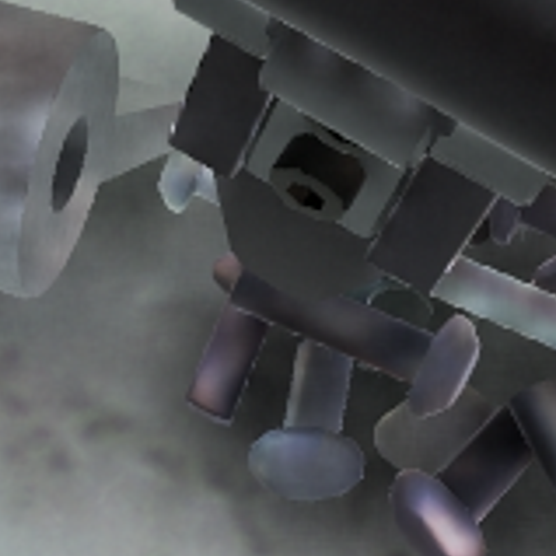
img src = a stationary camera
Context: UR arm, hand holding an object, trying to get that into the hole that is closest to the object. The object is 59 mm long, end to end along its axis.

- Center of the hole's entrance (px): [69, 164]
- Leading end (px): [168, 158]
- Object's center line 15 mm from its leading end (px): [345, 234]
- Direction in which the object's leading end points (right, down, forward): [-0.82, -0.38, 0.43]
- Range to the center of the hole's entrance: 25.6 cm
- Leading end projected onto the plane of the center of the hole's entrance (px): [82, 135]

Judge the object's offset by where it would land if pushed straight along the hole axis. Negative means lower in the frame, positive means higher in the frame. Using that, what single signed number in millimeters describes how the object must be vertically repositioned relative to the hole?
-2.5 mm

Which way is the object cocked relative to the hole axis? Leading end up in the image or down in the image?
Up

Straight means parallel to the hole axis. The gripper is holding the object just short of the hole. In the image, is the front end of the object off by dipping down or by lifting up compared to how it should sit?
up
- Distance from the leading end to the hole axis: 2.8 mm
